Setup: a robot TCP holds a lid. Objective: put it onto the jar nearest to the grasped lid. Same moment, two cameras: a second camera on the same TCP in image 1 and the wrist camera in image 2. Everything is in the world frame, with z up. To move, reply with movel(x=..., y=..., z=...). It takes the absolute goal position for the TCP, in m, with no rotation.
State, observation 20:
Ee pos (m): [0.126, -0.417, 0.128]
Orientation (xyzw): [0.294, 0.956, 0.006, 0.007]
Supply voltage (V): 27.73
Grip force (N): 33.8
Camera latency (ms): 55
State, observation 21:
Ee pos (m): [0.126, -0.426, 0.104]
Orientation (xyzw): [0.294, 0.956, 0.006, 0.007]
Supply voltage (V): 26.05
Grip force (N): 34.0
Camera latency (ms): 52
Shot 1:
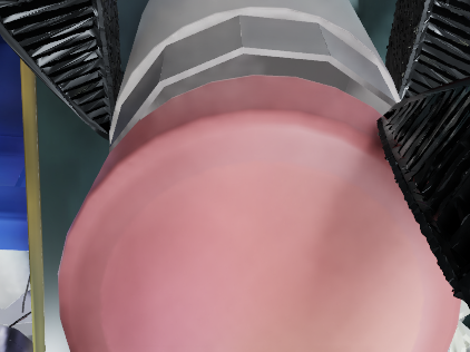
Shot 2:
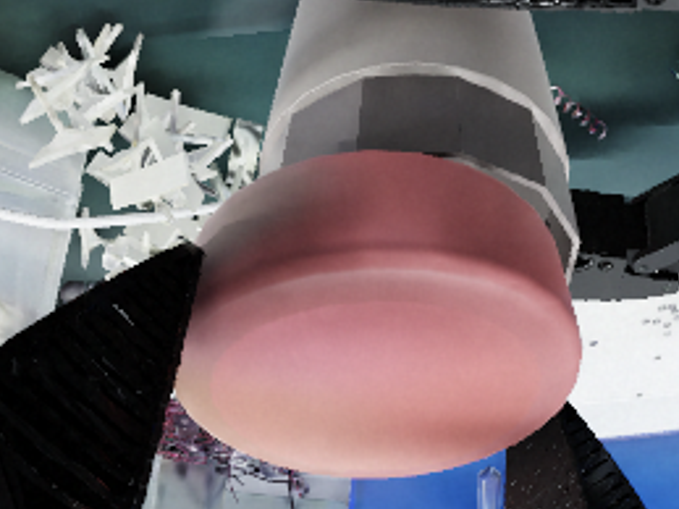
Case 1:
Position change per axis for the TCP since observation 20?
[0.000, -0.009, -0.024]
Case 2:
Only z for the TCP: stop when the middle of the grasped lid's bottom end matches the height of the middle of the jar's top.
movel(x=0.126, y=-0.426, z=0.099)
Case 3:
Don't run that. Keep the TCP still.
movel(x=0.126, y=-0.426, z=0.104)
